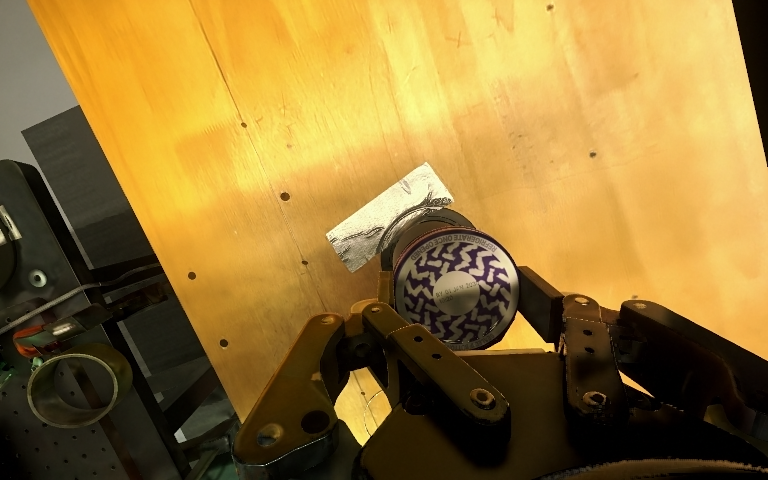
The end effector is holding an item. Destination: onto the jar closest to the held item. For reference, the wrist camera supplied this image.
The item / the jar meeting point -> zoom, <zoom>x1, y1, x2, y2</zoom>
<zoom>310, 140, 550, 380</zoom>
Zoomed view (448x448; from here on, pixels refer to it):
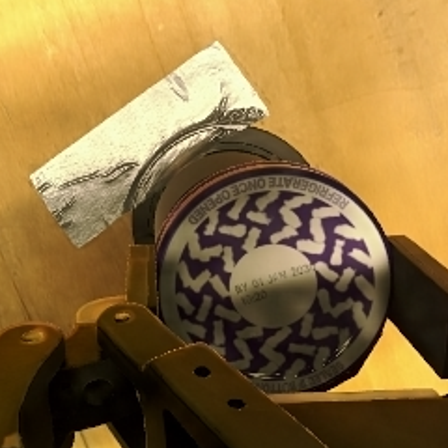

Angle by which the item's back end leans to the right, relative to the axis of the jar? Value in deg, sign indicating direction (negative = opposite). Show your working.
Leading end at x=267, y=276
10 mm back along its center line: x=274, y=288
If it were straight, that would be at x=274, y=288
The difference has a component of 0.2 px to the right
At about 3.73 px/mm, that's 0.2 / 3.73 = 0.1 mm
Its back end leans asin(0.1 / 10) = 1° that way, so its leading end points to the left
Final answer: 1

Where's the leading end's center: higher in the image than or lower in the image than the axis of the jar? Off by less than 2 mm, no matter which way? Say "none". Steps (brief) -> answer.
Leading end at x=267, y=276, jar at x=288, y=312
Gap along the axis ≈ 13.9 mm
Pushed straight on, it lands at x=258, y=263
Its miss has a component of 49.7 px toward the top of the picture
Scale that way ≈ 3.07 px/mm
Offset = 49.7 / 3.07 = 16.2 mm
Final answer: higher

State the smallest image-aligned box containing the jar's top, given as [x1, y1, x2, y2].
[194, 220, 384, 400]

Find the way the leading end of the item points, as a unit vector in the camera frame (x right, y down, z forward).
[0.02, -0.17, 0.99]

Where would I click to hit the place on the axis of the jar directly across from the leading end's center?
x=300, y=330

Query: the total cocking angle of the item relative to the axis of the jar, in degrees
1°
